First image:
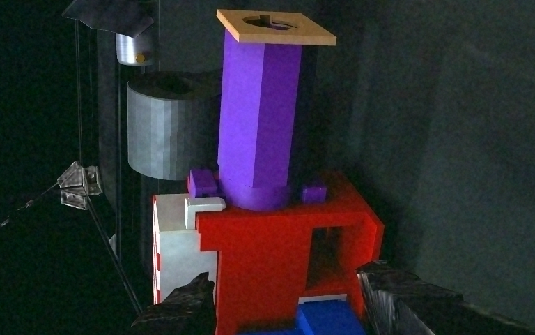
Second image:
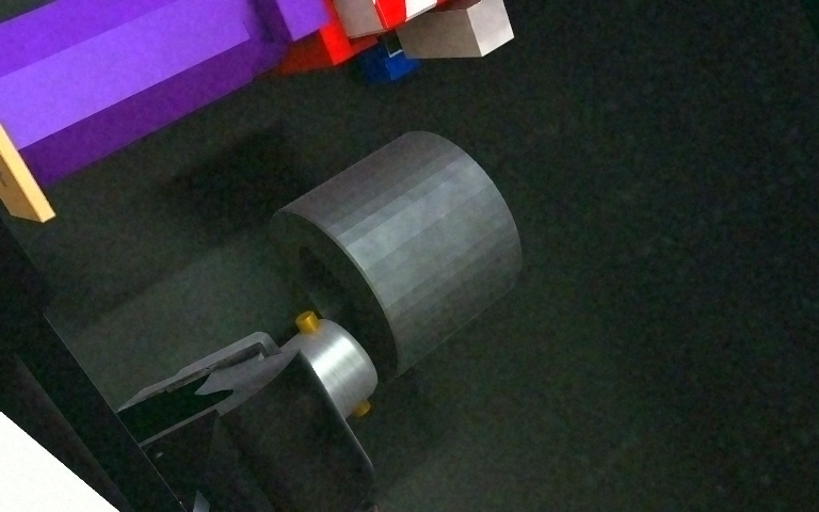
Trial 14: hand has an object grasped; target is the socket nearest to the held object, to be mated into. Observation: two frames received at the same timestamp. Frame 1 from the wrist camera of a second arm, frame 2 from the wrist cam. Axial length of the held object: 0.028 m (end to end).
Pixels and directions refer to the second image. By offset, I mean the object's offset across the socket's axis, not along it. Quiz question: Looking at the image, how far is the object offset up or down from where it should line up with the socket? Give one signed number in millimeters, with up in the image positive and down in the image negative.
-11.7 mm

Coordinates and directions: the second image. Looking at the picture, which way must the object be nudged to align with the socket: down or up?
Up

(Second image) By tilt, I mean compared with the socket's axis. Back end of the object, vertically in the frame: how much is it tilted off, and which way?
5°, down

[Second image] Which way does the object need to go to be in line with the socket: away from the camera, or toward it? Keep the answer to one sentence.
It needs to go away from the camera.

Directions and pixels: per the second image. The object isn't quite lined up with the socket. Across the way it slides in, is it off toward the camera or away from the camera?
toward
